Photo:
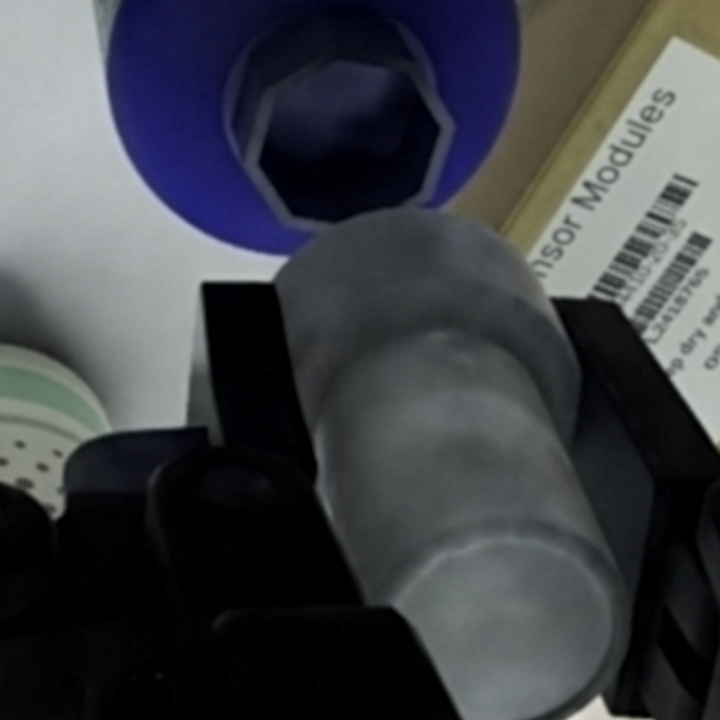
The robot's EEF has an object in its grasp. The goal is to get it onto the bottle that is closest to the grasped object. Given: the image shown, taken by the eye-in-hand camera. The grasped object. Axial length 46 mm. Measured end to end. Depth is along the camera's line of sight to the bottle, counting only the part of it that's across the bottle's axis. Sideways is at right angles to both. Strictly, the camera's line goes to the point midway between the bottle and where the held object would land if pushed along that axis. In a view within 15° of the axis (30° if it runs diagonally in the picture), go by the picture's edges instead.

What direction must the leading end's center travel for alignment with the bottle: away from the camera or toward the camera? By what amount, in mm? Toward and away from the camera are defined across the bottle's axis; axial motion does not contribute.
toward, 4.6 mm

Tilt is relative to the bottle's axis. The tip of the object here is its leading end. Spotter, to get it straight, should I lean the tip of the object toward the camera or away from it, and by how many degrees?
Toward the camera, 4.4°

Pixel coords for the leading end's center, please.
(399, 346)

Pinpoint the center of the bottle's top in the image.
(349, 146)

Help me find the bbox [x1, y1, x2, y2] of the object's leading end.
[247, 206, 552, 477]

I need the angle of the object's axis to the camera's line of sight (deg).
28.7°

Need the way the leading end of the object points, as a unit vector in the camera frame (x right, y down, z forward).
[-0.01, -0.41, 0.91]

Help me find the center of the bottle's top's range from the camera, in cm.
19.9 cm

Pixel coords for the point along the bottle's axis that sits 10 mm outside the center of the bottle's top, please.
(367, 185)

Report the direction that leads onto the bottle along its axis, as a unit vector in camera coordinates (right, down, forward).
[-0.06, -0.46, 0.89]

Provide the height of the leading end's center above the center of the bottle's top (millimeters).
33.7 mm

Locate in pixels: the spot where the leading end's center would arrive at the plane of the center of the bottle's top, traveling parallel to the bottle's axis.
(335, 193)
